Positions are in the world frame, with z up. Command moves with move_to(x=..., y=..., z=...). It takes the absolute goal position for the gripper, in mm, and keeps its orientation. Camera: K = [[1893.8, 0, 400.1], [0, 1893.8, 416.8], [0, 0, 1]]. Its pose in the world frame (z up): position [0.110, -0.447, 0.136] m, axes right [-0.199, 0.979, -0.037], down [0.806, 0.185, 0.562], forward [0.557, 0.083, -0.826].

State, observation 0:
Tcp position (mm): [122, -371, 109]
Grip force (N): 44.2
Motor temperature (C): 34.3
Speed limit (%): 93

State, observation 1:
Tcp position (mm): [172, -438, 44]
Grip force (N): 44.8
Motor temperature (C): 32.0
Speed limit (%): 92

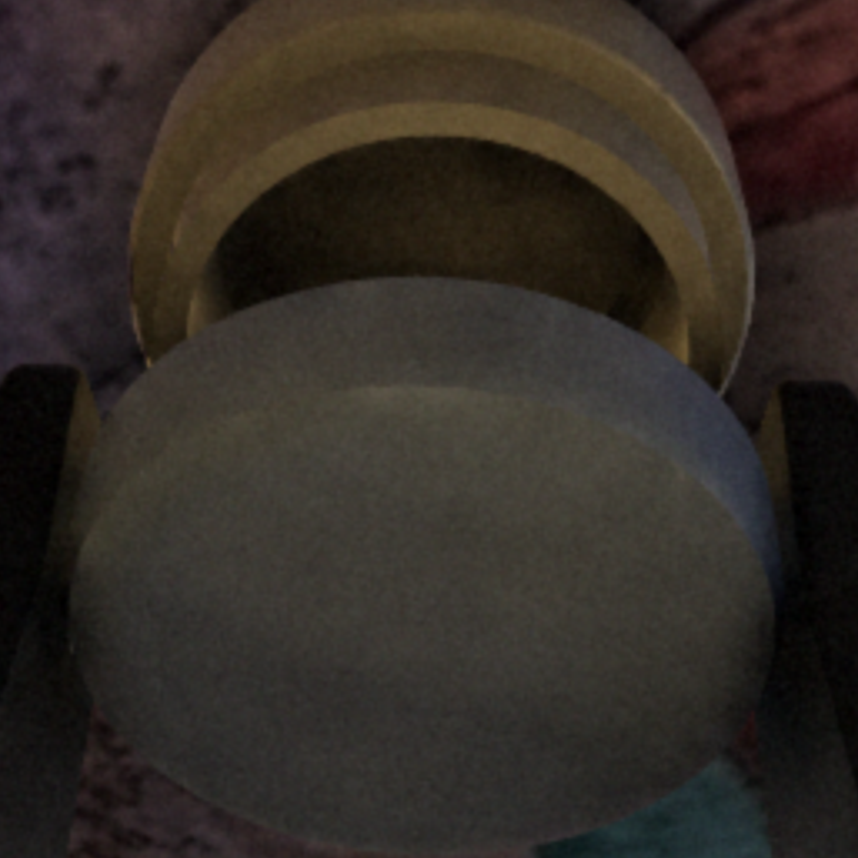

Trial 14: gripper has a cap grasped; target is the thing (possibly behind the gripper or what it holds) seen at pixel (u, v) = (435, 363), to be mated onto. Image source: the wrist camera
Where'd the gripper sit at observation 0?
[122, -371, 109]
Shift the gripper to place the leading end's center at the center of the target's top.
move_to(x=165, y=-439, z=35)
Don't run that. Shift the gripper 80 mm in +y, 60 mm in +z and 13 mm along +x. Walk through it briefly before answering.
Now at [172, -438, 44]
Move by [13, 80, 60]
x: 172 + 13 = 185
y: -438 + 80 = -358
z: 44 + 60 = 104
So: move_to(x=185, y=-358, z=104)
